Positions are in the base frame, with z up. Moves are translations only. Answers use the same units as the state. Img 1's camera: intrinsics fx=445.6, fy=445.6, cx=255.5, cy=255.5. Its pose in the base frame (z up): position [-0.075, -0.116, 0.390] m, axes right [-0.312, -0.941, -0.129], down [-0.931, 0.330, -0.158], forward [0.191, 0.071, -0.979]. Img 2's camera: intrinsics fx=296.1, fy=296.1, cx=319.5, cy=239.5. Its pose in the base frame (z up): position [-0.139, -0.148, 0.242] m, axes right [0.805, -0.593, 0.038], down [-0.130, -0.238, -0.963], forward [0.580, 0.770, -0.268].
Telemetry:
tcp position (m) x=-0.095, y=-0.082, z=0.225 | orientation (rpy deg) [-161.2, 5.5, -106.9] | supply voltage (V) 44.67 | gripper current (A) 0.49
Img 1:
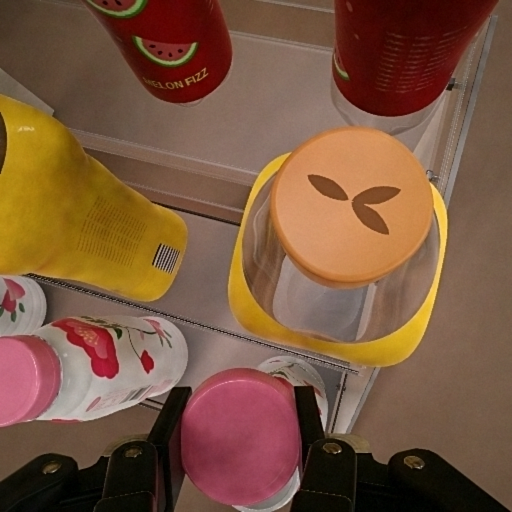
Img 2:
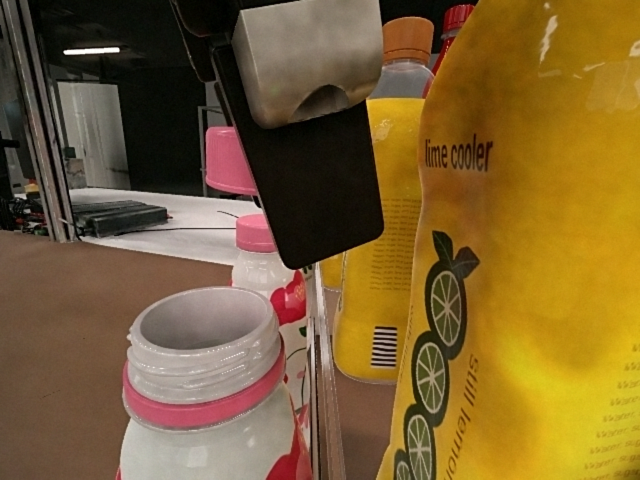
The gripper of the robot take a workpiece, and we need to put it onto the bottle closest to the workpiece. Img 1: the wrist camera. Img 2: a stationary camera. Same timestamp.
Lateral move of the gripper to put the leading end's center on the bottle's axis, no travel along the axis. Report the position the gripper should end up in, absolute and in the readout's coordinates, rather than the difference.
x=-0.116, y=-0.075, z=0.225
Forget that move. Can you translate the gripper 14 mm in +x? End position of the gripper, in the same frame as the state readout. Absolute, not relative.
x=-0.081, y=-0.082, z=0.225
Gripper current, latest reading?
0.49 A
